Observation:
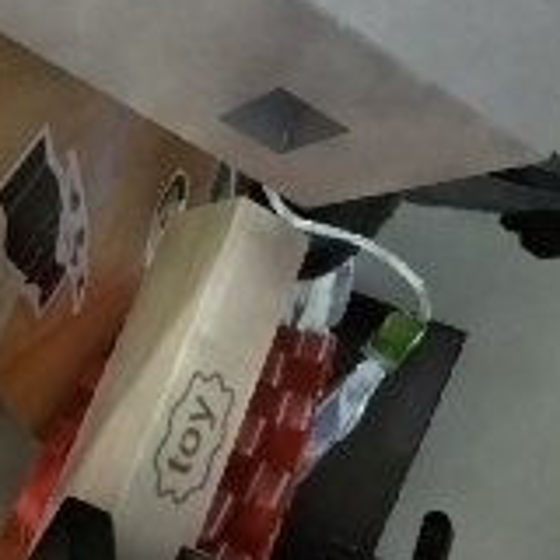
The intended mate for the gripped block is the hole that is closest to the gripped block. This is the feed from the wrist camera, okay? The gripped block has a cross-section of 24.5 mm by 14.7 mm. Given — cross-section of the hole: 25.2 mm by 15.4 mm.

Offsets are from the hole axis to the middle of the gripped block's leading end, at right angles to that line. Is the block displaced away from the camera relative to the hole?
No
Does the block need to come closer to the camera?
No.
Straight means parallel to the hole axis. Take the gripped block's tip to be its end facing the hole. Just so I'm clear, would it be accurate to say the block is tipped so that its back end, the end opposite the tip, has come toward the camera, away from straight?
Yes
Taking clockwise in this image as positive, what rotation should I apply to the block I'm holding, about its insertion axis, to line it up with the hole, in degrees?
-5°
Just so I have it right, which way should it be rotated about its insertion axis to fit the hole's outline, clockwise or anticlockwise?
Anticlockwise
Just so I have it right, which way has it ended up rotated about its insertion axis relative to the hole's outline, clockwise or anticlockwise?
Clockwise
